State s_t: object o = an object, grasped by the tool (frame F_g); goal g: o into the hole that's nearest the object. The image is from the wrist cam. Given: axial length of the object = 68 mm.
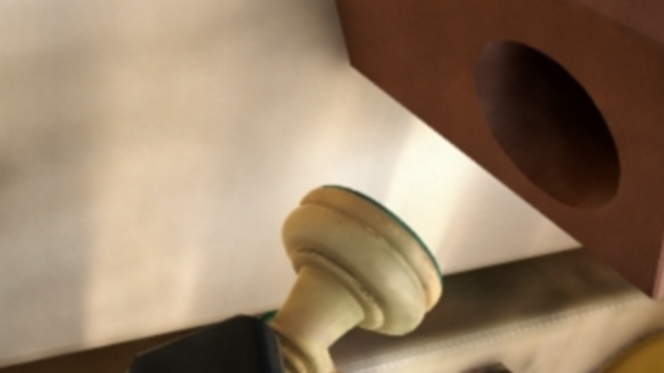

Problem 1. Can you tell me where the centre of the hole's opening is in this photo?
(540, 126)

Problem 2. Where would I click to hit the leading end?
(375, 241)

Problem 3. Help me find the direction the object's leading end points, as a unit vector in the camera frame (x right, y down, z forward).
[0.64, -0.70, 0.31]

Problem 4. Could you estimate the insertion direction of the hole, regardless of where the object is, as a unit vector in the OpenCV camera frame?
[0.83, -0.54, 0.14]

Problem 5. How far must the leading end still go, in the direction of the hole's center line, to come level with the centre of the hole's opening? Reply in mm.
25 mm

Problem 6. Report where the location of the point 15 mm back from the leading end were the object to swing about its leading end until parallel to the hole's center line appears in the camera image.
(303, 288)

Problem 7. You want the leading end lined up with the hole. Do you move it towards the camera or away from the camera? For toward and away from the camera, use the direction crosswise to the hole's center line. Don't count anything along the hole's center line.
Towards

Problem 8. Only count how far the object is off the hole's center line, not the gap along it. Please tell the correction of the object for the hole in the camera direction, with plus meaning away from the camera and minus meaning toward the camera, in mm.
-22 mm

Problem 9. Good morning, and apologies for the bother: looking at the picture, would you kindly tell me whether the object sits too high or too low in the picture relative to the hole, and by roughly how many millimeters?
Too low, by 1 mm

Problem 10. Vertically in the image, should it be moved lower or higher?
Higher

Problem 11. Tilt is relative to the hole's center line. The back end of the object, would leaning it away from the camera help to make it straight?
Yes

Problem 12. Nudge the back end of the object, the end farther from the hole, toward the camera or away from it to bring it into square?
Away from it

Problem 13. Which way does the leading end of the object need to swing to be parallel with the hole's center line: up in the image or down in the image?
Down

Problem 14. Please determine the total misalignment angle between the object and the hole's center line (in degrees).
17
